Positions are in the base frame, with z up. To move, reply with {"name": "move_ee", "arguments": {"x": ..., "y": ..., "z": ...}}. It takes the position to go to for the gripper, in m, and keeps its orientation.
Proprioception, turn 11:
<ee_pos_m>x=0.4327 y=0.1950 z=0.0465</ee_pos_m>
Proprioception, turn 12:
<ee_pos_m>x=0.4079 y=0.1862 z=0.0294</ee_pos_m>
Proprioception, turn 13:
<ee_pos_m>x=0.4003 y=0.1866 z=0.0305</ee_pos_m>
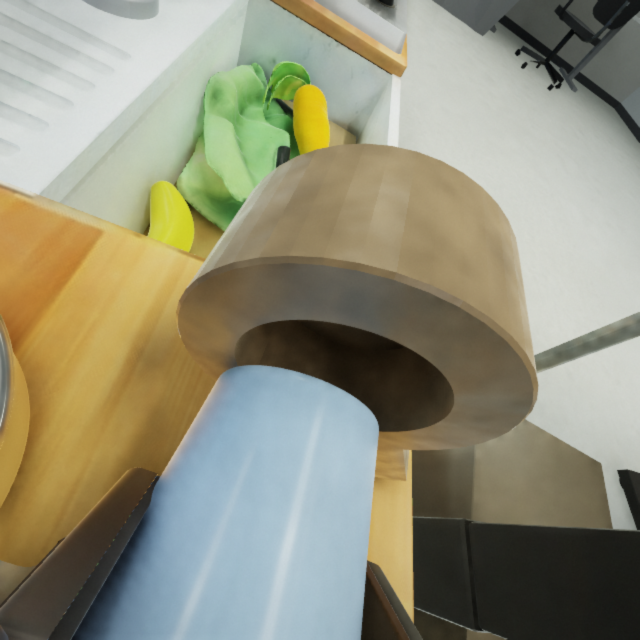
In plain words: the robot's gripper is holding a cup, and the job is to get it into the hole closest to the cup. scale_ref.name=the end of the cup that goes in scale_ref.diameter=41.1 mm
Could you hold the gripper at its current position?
{"name": "move_ee", "arguments": {"x": 0.4003, "y": 0.1866, "z": 0.0305}}
